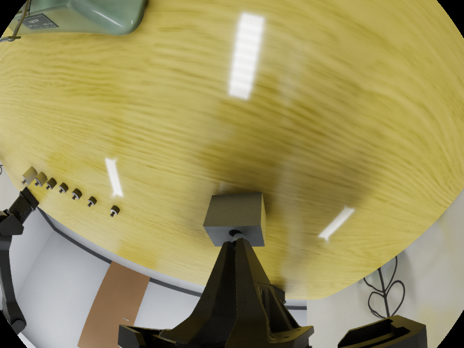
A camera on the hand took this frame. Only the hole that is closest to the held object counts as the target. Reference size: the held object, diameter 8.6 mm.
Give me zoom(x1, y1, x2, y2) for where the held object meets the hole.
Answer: zoom(190, 180, 290, 280)
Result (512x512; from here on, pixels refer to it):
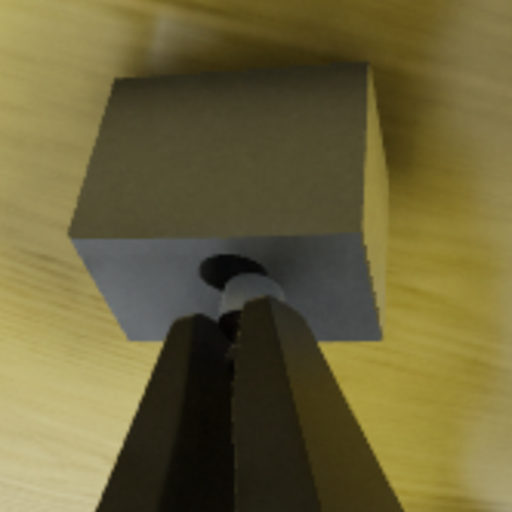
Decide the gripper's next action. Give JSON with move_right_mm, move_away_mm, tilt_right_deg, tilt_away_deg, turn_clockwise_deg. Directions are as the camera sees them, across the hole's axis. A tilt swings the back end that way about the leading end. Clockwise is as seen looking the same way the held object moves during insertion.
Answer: {"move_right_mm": -3.4, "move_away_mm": -0.7, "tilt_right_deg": 3, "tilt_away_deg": 8, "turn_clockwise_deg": 0}
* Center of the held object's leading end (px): x=255, y=291
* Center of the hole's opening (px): x=233, y=274
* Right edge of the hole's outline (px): x=268, y=279
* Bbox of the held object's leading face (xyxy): [225, 271, 284, 310]
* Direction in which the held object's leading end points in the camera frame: [0.18, -0.50, 0.85]
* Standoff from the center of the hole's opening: 1.9 mm
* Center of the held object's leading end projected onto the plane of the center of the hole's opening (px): x=256, y=280
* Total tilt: 8°
